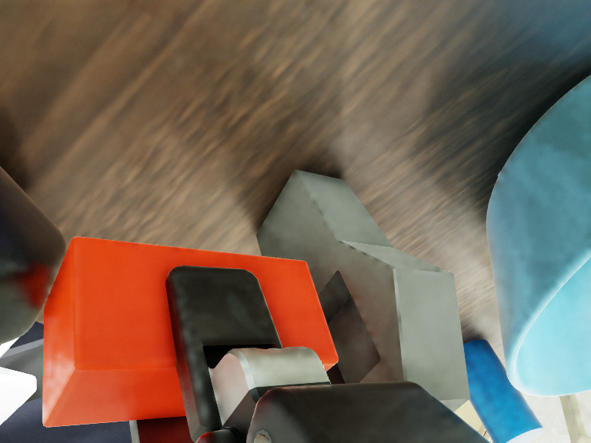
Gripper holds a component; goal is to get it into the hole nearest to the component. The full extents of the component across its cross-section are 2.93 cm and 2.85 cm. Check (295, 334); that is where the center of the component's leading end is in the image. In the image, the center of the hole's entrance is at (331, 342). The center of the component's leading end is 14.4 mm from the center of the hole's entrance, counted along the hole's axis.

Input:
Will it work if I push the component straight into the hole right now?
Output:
Not yet. Turn the component 7° counterclockwise, as seen from its rear end. Move the component 0.21 cm toward the bottom of the picture and 0.29 cm to the far side. Then slide it straight in.
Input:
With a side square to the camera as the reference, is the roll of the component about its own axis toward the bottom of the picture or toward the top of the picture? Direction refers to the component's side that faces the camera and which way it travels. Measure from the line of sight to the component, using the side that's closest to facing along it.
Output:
Up
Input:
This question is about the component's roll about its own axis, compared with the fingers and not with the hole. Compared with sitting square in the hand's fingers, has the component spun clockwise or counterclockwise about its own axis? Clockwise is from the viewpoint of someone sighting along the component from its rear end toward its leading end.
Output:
Clockwise
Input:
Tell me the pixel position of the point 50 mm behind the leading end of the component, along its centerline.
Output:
(103, 332)
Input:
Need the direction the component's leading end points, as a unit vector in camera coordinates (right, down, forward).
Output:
[0.83, 0.13, 0.55]
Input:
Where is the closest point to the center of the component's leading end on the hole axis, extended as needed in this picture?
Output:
(289, 342)
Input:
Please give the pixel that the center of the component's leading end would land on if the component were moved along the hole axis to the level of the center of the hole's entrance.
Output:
(337, 335)
